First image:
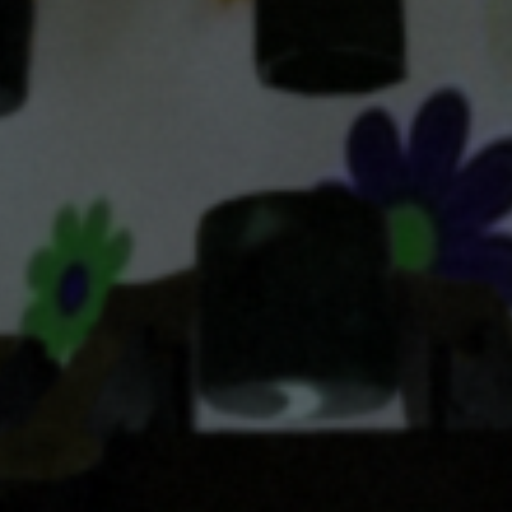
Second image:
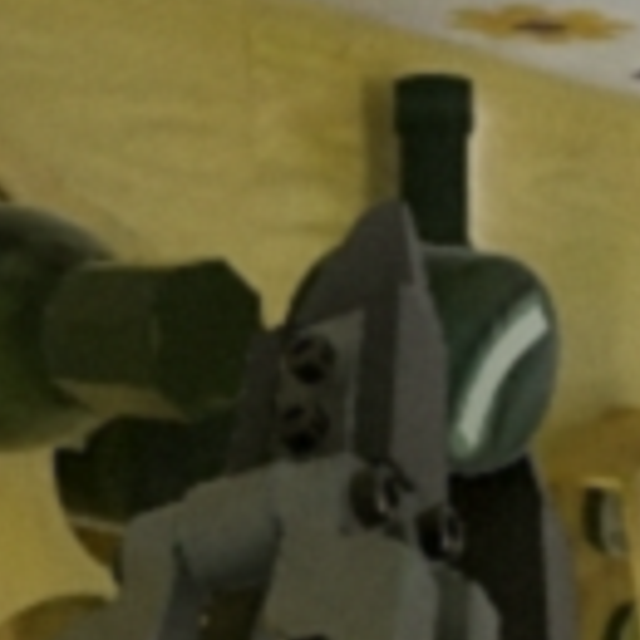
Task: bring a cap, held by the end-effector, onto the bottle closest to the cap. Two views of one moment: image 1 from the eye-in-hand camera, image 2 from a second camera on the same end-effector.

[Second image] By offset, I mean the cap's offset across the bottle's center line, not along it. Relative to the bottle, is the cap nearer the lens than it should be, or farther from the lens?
Farther

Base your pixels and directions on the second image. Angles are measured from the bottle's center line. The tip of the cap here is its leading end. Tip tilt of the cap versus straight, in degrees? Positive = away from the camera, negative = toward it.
+4°

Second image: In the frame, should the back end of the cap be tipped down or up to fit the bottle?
up

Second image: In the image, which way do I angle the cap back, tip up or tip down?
Tip down

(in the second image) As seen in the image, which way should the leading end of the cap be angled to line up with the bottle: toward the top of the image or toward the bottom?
bottom
